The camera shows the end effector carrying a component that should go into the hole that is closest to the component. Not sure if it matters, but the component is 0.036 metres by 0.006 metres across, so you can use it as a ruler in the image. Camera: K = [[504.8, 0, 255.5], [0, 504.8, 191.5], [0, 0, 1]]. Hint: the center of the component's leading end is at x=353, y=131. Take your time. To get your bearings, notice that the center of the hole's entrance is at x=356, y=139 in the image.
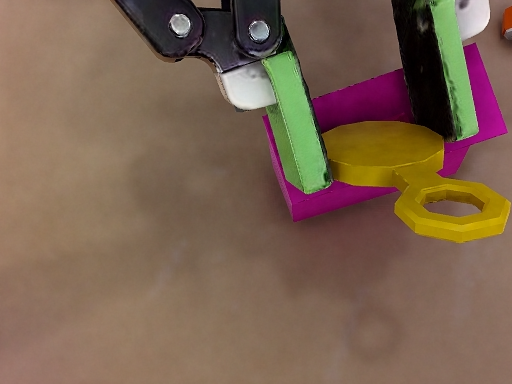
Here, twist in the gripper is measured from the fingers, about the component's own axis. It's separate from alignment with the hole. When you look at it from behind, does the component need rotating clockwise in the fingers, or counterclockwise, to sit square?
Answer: counterclockwise
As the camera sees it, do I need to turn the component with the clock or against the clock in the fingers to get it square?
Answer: against
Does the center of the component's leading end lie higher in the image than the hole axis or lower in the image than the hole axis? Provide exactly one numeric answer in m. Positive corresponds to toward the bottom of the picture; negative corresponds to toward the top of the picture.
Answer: -0.002
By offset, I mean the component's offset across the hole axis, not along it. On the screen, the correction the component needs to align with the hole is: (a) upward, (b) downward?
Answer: (b) downward
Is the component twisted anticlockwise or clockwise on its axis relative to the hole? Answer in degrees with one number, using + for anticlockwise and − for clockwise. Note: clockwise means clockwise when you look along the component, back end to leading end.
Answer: -11
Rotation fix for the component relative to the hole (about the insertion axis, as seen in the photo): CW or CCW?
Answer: CCW
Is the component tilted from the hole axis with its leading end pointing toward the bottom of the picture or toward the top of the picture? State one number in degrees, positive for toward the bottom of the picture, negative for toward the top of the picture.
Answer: -26
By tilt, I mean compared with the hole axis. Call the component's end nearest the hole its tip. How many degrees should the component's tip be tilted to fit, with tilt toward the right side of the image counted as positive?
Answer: 16°
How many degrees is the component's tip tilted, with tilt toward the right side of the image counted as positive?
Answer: -16°
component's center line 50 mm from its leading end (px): x=436, y=196
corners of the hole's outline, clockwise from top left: x=300, y=147, x=405, y=111, x=412, y=130, x=306, y=166
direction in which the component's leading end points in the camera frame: [-0.23, -0.41, 0.88]
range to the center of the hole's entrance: 17.2 cm
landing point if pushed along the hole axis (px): x=351, y=133
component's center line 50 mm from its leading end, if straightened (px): x=381, y=99
